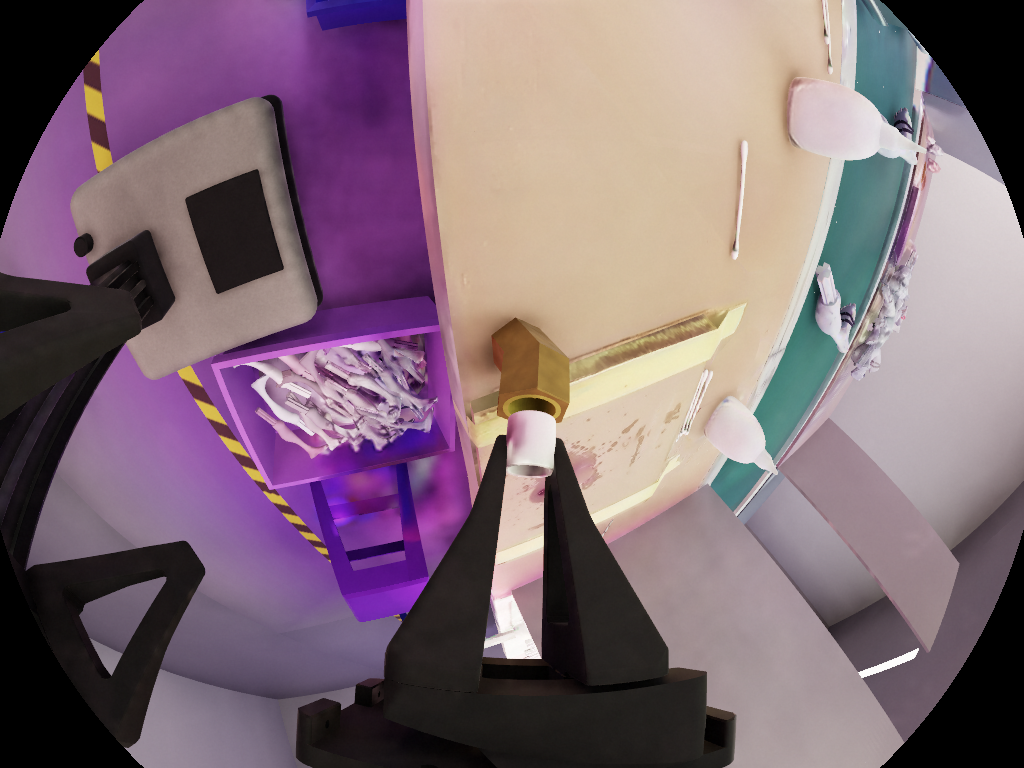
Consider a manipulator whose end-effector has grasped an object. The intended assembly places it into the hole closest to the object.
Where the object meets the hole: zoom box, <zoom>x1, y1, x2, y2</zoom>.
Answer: <zoom>450, 350, 600, 500</zoom>
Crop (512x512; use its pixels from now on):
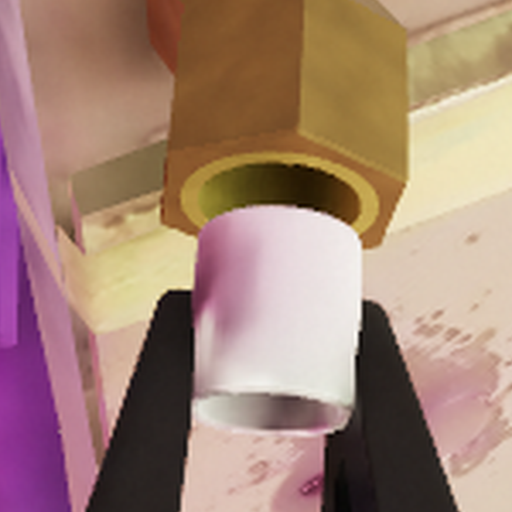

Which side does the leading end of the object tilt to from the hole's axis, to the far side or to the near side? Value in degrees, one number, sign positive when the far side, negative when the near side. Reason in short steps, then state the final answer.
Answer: Leading end at (279, 240)
10 mm back along its center line: (273, 336)
If it were straight, that would be at (273, 333)
The difference has a component of 3.2 px to the far side
At about 4.28 px/mm, that's 3.2 / 4.28 = 0.7 mm
Its rear end leans asin(0.7 / 10) = 4° that way, so its leading end points to the near side
Answer: -4

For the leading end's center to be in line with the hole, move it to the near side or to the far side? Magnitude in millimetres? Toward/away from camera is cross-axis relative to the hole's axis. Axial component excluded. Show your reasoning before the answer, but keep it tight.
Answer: Leading end at (279, 240), hole at (279, 205)
Gap along the axis ≈ 8.8 mm
Pushed straight in, it lands at (283, 163)
Its miss has a component of 42.3 px to the near side
Scale that way ≈ 4.91 px/mm
Offset = 42.3 / 4.91 = 8.6 mm
Answer: 8.6 mm to the far side

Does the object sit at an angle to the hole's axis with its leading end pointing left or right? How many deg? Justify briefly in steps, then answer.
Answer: Leading end at (279, 240)
10 mm back along its center line: (273, 336)
If it were straight, that would be at (273, 333)
The difference has a component of 0.4 px right
At about 10.66 px/mm, that's 0.4 / 10.66 = 0.0 mm
Its rear end leans asin(0.0 / 10) = 0° that way
Answer: 0°

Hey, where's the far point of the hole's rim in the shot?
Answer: (277, 243)

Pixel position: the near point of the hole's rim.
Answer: (281, 162)

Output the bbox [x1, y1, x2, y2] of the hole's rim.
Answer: [197, 162, 361, 243]

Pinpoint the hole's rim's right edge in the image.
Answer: (361, 209)

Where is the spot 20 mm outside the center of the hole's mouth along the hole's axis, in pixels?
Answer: (268, 379)

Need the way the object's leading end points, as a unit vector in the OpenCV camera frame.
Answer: [0.07, -0.87, 0.49]
